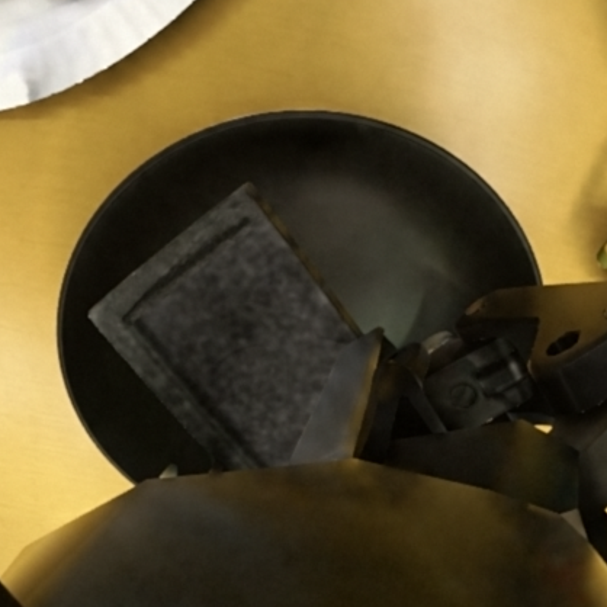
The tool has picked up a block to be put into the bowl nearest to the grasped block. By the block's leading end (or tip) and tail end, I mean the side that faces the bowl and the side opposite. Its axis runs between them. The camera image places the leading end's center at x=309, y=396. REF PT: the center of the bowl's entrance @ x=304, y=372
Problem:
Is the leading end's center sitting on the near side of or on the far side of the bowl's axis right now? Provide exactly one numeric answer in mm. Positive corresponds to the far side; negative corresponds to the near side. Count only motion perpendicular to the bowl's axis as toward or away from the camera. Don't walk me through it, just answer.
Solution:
-1.9

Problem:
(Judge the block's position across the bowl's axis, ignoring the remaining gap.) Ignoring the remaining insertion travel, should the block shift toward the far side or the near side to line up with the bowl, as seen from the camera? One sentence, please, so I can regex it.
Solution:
It should shift toward the far side.
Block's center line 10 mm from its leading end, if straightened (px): x=310, y=416
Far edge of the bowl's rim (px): x=316, y=535
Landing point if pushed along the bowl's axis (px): x=307, y=367
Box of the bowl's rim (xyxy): [63, 122, 540, 533]
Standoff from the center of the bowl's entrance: 16.3 mm

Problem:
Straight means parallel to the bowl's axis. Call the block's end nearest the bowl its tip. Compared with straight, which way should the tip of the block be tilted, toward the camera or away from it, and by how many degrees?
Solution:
Toward the camera, 13°

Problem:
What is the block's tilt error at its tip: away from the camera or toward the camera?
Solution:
The tip is off by 13° away from the camera.

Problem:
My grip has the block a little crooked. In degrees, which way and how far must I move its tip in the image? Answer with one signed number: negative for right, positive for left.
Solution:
-2°

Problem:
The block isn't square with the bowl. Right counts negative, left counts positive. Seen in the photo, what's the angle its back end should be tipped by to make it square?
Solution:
2°
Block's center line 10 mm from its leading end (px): x=311, y=409
